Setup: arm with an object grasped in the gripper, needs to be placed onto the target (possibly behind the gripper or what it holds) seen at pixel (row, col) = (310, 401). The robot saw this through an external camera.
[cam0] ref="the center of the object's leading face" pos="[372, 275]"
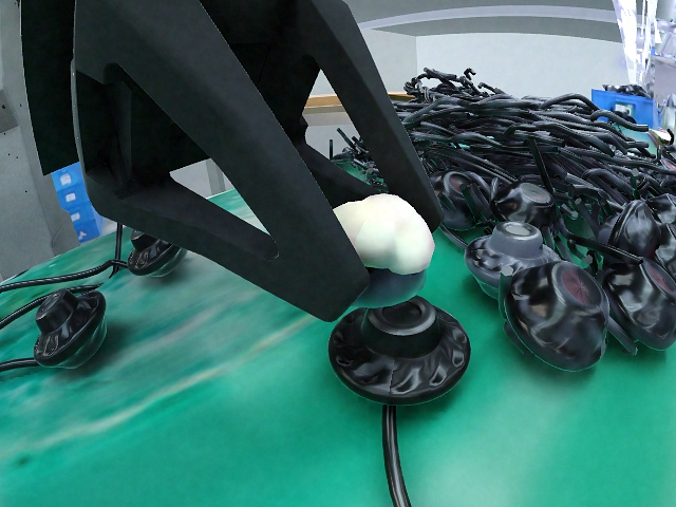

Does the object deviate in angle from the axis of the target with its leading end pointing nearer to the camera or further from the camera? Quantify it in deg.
Nearer, 1°
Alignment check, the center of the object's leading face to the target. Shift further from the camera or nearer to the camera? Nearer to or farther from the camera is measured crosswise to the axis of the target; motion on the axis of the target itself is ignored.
Further
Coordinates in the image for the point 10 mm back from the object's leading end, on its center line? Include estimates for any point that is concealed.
[370, 235]
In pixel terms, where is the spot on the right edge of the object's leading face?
[426, 275]
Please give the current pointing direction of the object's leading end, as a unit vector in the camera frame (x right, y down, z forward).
[0.08, 0.88, 0.46]
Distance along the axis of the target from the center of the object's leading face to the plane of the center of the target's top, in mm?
13.4 mm
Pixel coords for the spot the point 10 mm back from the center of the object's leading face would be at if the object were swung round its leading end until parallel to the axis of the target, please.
[371, 236]
